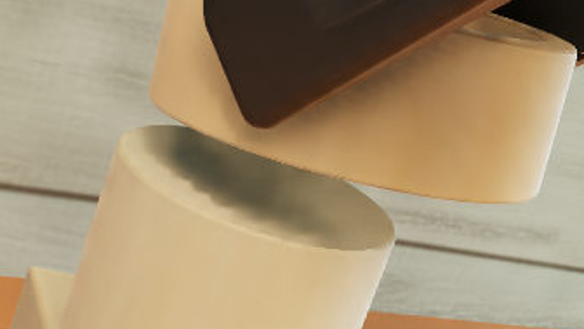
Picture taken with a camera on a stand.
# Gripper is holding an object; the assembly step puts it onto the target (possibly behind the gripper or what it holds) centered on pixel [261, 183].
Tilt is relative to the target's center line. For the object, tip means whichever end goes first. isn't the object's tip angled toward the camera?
yes
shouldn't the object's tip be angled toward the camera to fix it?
no
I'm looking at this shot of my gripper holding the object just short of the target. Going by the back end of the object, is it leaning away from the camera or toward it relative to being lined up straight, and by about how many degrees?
Away from the camera, 5°
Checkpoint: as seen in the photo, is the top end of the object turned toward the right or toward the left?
left
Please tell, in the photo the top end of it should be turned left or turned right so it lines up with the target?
right
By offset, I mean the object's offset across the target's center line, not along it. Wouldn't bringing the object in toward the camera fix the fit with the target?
Yes
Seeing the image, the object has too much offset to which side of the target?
The right
